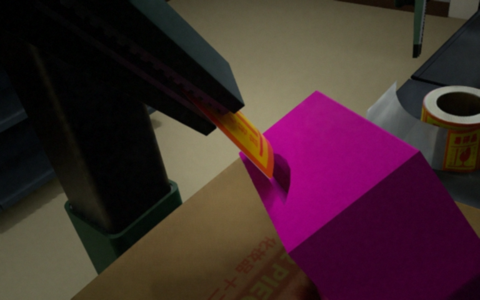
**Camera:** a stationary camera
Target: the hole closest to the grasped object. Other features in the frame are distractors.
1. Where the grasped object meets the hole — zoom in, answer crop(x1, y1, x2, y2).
crop(170, 70, 360, 260)
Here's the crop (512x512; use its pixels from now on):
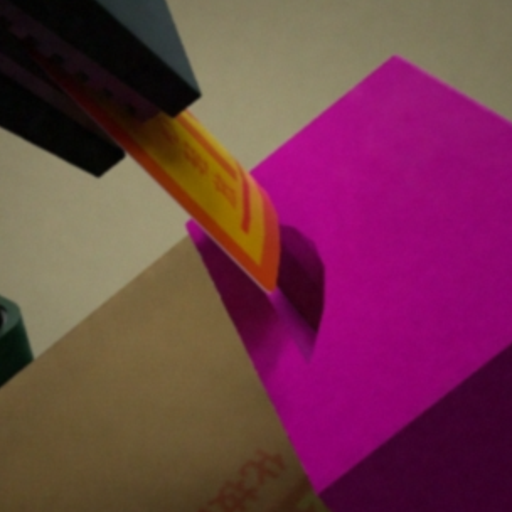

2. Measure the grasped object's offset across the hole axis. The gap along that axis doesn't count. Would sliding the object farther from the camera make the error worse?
Yes

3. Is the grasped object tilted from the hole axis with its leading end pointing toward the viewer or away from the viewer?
Away
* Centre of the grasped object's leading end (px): x=248, y=210
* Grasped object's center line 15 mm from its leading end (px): x=179, y=139
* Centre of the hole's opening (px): x=287, y=263
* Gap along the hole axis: 0.61 cm
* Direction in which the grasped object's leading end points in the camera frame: [0.66, 0.66, 0.36]

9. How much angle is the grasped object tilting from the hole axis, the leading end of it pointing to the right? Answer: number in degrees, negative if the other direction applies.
4

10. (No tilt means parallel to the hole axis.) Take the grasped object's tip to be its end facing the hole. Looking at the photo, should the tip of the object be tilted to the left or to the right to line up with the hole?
To the left.
